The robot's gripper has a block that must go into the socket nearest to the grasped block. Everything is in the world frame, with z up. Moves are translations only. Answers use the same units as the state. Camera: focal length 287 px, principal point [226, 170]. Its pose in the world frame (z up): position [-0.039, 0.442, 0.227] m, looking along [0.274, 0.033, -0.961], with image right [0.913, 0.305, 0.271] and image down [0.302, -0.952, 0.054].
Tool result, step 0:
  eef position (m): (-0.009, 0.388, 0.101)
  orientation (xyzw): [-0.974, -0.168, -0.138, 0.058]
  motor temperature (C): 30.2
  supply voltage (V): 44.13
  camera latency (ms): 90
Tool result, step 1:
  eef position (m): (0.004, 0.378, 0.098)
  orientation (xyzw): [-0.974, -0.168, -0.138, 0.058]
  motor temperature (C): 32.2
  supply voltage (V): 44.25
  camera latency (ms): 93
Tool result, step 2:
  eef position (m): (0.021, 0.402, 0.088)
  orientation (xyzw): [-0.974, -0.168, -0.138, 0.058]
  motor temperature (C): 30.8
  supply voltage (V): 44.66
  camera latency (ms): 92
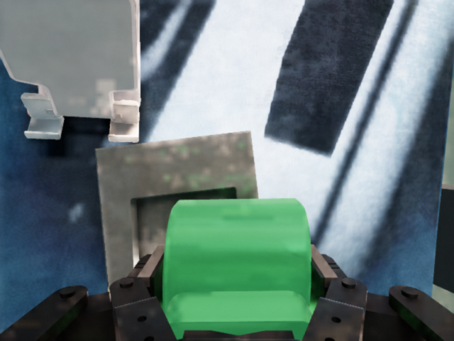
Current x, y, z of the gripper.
(0.021, 0.402, 0.088)

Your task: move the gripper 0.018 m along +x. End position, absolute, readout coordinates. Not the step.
(0.039, 0.402, 0.088)

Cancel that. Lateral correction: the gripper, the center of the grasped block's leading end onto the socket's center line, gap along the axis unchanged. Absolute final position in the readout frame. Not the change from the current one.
(-0.007, 0.394, 0.079)
